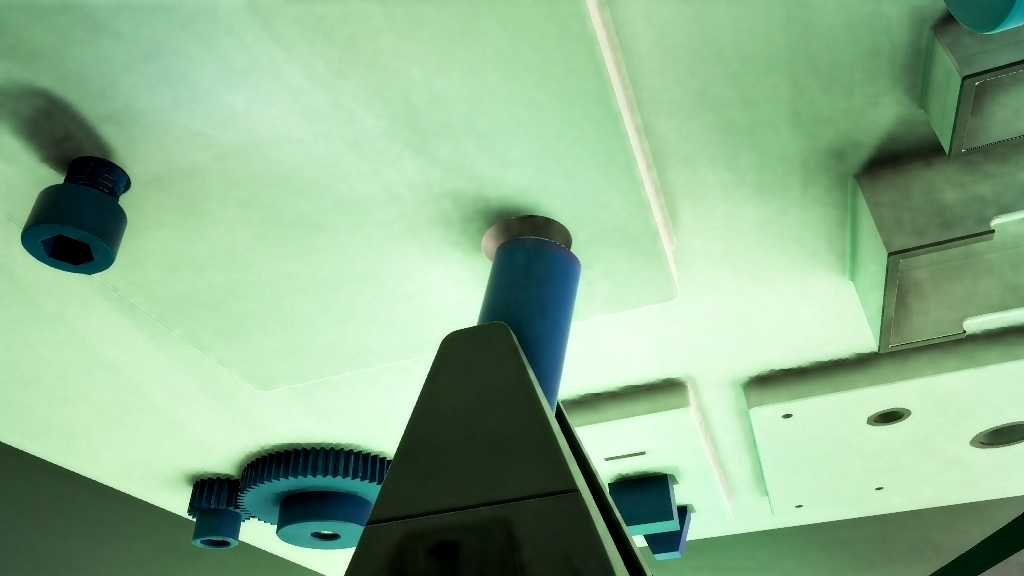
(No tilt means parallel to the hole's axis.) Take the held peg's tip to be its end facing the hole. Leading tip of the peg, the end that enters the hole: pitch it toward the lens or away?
Away
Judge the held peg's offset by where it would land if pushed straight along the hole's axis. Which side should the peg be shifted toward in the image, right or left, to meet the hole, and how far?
Left, 1.9 mm
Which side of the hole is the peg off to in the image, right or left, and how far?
Right, 1.9 mm
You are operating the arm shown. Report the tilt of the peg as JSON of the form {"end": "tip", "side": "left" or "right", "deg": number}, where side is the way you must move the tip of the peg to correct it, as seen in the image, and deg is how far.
{"end": "tip", "side": "left", "deg": 14}
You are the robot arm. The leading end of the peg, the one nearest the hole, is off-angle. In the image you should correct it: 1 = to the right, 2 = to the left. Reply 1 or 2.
2
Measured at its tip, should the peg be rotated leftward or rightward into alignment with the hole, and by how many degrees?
Leftward, 14°
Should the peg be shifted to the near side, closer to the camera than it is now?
No
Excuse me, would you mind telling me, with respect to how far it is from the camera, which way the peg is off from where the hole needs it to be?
Too near the camera
